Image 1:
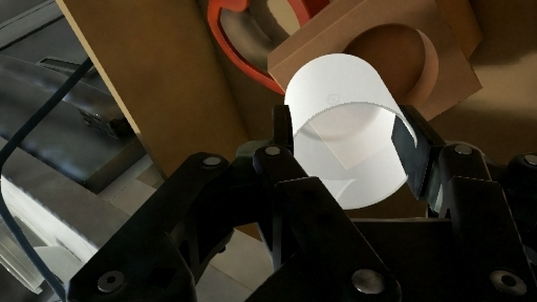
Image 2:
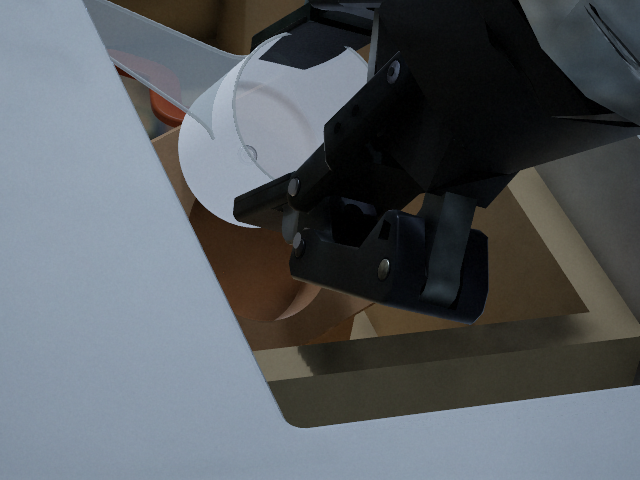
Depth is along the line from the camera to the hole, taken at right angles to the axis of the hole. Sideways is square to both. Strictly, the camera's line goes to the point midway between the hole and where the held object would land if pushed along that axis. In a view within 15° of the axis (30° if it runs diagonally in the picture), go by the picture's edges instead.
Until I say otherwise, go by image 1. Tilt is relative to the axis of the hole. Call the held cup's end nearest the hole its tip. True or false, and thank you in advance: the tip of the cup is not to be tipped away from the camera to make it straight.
False
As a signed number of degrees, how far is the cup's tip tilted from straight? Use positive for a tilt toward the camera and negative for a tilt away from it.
+3.5°
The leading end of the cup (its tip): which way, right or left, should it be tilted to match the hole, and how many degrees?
Left, 2.6°
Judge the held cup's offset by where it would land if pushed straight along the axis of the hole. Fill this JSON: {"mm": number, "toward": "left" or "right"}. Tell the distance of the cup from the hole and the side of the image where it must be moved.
{"mm": 25, "toward": "right"}
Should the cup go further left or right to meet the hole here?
right
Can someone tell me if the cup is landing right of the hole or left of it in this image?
It's landing left of it.
